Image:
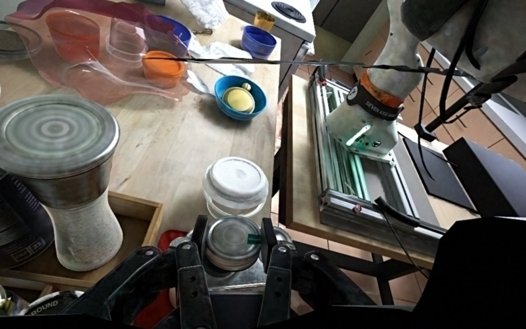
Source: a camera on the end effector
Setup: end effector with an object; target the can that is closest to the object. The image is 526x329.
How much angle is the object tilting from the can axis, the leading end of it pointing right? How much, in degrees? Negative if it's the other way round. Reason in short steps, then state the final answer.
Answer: Leading end at [232, 246]
10 mm back along its center line: [234, 237]
If it were straight, that would be at [236, 242]
The difference has a component of 2.4 px left
At about 1.31 px/mm, that's 2.4 / 1.31 = 1.8 mm
Its rear end leans asin(1.8 / 10) = 10° that way, so its leading end points right
So: 10
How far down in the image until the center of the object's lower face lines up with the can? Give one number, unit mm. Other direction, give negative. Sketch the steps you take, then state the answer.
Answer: Leading end at [232, 246], can at [222, 251]
Gap along the axis ≈ 40.8 mm
Pushed straight on, it lands at [218, 263]
Its miss has a component of 12.0 px down in the image
Scale that way ≈ 1.13 px/mm
Offset = 12.0 / 1.13 = 10.6 mm
So: -10.6
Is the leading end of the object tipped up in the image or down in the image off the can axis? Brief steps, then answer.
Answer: Leading end at [232, 246]
10 mm back along its center line: [234, 237]
If it were straight, that would be at [236, 242]
The difference has a component of 4.2 px up in the image
At about 1.31 px/mm, that's 4.2 / 1.31 = 3.2 mm
Its rear end leans asin(3.2 / 10) = 19° that way, so its leading end points down in the image
So: down
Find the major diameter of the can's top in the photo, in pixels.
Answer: 42
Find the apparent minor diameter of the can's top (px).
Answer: 40
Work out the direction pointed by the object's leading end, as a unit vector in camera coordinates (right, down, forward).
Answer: [-0.19, 0.84, 0.50]
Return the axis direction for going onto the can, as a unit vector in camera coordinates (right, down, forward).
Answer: [-0.39, 0.59, 0.70]
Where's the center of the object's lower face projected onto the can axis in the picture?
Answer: [236, 234]
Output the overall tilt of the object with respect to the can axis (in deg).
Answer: 22
